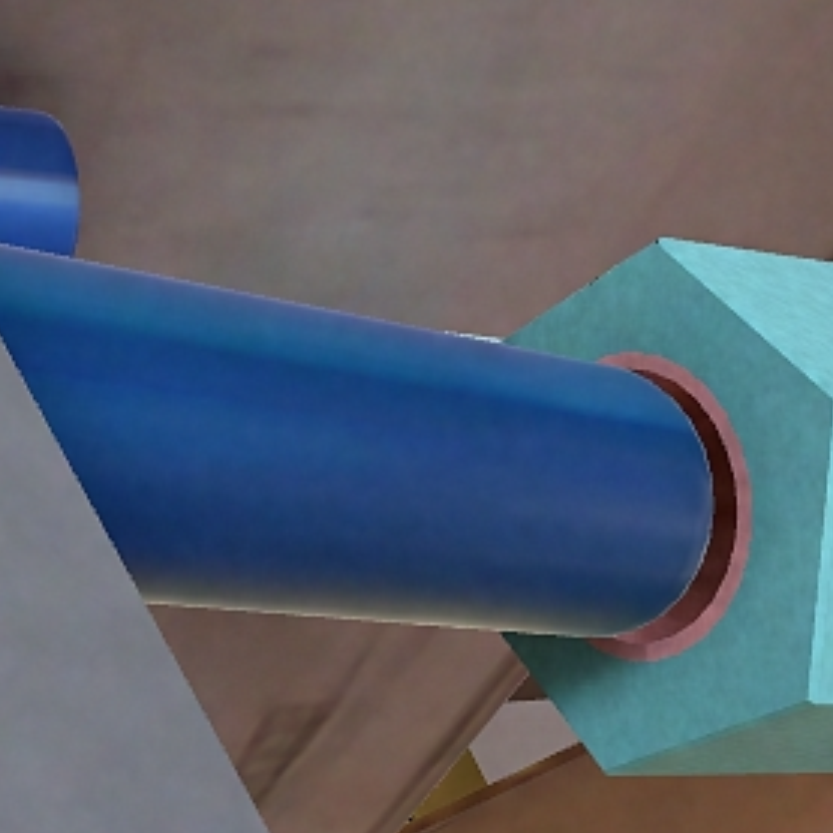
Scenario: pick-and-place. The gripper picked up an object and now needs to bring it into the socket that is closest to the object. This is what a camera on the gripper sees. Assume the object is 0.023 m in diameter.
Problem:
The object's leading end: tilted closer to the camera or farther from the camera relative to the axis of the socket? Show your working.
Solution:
If it were straight, the object would be seen about 46° from end-on
It's seen about 38° from end-on
Its back end leans 46 - 38 = 8° closer to the camera, so its leading end points farther from the camera
Answer: farther
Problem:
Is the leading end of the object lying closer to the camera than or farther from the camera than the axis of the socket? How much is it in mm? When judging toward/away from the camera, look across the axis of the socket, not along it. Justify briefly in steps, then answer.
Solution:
Leading end at (599, 499), socket at (629, 503)
Gap along the axis ≈ 5.1 mm
Pushed straight in, it lands at (644, 503)
Its miss has a component of 15.1 px closer to the camera
Scale that way ≈ 8.61 px/mm
Offset = 15.1 / 8.61 = 1.8 mm
Answer: 1.8 mm closer
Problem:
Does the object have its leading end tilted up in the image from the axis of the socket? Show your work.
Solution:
Leading end at (599, 499)
50 mm back along its center line: (149, 437)
If it were straight, that would be at (92, 465)
The difference has a component of 31.3 px up in the image
At about 13.84 px/mm, that's 31.3 / 13.84 = 2.3 mm
Its back end leans asin(2.3 / 50) = 3° that way, so its leading end points down in the image
Answer: no
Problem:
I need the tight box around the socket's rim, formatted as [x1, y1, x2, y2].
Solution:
[535, 369, 737, 642]
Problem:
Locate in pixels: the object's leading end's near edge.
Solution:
(719, 508)
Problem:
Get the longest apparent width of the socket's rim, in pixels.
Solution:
273
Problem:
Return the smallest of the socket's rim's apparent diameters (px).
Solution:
201
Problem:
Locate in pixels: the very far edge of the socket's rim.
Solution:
(534, 497)
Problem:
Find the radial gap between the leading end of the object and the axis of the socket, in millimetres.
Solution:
1.8
